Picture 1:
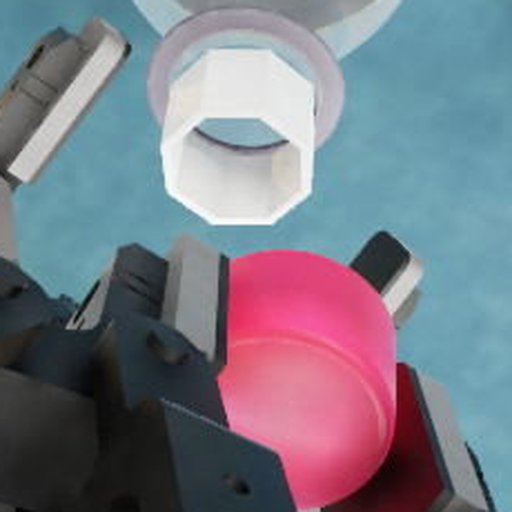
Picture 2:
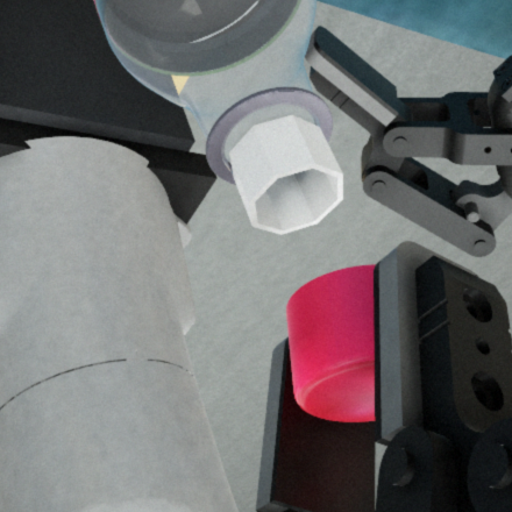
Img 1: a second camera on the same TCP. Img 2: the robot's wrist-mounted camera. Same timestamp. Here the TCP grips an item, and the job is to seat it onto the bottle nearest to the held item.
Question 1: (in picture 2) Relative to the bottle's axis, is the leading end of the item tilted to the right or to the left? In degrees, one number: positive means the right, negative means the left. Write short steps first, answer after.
Leading end at [361, 304]
10 mm back along its center line: [368, 350]
If it were straight, that would be at [380, 347]
The difference has a component of 12.4 px to the left
At about 5.24 px/mm, that's 12.4 / 5.24 = 2.4 mm
Its tail end leans asin(2.4 / 10) = 14° that way, so its leading end points to the right
Answer: 14

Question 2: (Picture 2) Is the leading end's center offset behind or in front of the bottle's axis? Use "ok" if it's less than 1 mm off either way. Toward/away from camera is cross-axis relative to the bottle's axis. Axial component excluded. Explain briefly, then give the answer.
Picture 2: leading end at [361, 304], bottle at [297, 200]
Picture 1: leading end at [287, 344], bottle at [236, 169]
Let g be the gap along the axis, d the offset away from picture 2's camera, and s the offset to the right in picture 2
s ≈ 3.4 mm
In picture 2 it looks 23.9 mm out along the axis: 0.81 g + 0.59 d - 0.01 s = 23.9
In picture 1 it looks 9.6 mm across the axis (right is positive): -0.93 d + 0.37 s = 9.6
Solving: g = 36.1 mm, d = -9.0 mm
Answer: in front

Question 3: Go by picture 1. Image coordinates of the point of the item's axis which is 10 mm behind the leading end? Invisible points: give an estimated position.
[281, 385]

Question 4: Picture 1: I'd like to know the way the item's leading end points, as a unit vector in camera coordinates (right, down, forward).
[0.02, -0.52, 0.85]

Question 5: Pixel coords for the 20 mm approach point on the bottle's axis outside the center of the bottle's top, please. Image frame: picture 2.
[326, 268]

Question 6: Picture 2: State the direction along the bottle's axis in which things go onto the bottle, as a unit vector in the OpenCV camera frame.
[-0.33, -0.77, 0.54]

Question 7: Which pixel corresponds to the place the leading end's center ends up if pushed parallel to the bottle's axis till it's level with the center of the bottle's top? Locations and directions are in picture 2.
[301, 173]

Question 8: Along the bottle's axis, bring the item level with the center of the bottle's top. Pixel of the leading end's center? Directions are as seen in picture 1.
[298, 176]

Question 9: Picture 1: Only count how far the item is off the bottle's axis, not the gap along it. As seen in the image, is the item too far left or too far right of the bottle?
Too far right

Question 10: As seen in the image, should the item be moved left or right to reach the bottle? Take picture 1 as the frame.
Left
